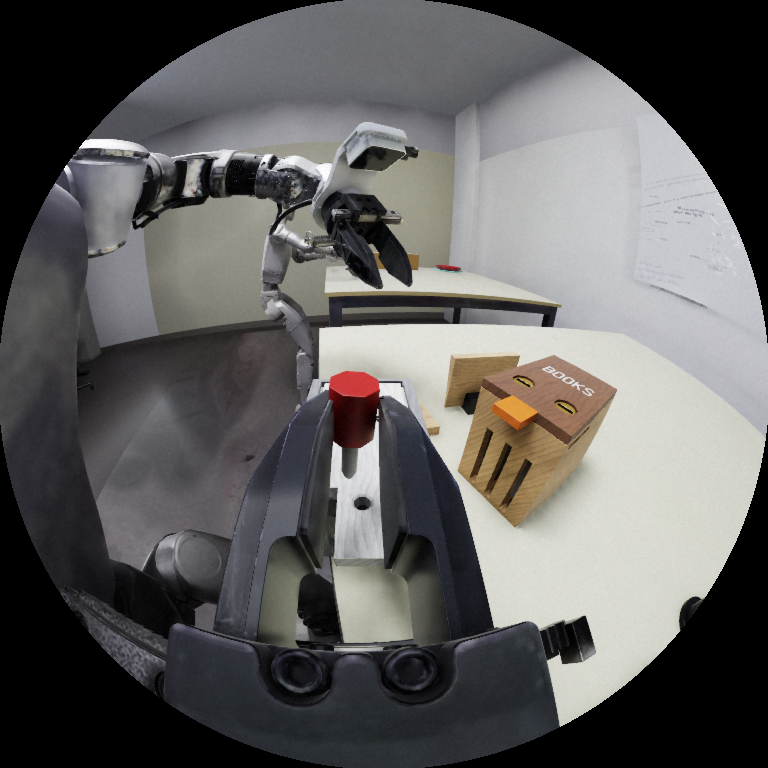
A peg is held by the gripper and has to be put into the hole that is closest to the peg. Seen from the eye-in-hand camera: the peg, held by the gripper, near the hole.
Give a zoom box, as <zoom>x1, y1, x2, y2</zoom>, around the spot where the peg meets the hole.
<zoom>270, 400, 400, 530</zoom>
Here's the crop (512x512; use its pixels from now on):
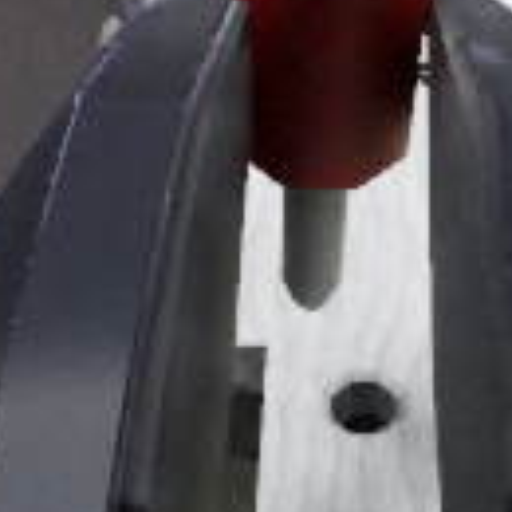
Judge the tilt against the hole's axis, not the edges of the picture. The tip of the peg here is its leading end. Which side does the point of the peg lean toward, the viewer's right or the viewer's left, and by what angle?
The viewer's left, 5°
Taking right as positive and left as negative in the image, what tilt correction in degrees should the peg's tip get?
5°
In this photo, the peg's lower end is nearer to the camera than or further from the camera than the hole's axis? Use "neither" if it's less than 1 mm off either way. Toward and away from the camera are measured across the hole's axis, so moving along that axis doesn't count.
Further
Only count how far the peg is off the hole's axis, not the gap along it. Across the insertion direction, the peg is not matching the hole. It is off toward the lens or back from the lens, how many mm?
Back from the lens, 3 mm.
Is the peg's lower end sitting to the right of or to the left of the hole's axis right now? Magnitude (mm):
5 mm left
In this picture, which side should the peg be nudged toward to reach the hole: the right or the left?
It should be nudged toward the right.
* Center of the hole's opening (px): (363, 402)
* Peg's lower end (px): (310, 300)
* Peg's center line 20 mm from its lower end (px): (317, 156)
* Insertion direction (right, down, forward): [-0.03, 0.87, 0.50]
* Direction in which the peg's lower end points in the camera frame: [-0.12, 0.86, 0.49]
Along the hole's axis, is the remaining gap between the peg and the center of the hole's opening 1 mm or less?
No
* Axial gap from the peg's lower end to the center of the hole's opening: 15 mm
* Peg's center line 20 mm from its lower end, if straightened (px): (298, 155)
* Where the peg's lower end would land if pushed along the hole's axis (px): (318, 386)
